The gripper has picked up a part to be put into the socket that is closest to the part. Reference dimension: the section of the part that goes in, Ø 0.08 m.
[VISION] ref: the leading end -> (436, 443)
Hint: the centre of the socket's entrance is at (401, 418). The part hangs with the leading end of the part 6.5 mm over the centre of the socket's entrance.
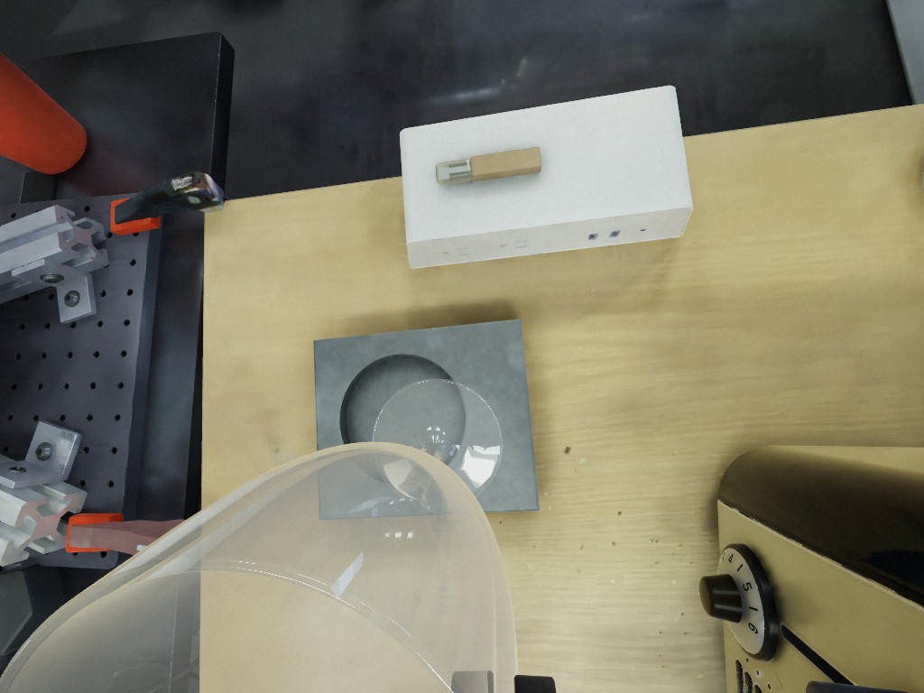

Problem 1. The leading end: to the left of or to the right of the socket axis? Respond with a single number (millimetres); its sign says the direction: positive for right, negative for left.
24.6
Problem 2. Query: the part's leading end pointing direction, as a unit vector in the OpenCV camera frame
[0.08, -0.04, 1.00]
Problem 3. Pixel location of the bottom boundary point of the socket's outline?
(400, 485)
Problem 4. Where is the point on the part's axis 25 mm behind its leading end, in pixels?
(430, 455)
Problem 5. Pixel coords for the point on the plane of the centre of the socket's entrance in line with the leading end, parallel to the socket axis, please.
(438, 442)
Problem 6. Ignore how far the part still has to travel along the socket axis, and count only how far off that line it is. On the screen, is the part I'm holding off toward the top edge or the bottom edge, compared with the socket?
bottom
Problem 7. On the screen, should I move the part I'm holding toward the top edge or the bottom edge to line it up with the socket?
top
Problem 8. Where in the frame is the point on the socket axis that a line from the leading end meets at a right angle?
(398, 419)
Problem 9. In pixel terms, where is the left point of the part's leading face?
(372, 443)
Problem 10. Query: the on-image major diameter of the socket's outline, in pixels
131
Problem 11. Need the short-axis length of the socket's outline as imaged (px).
125
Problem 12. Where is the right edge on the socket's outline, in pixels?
(465, 418)
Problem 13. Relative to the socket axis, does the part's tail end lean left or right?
Right
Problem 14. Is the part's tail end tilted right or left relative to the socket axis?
Right
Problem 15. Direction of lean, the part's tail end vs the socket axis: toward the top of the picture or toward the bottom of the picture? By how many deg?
9.0 deg down
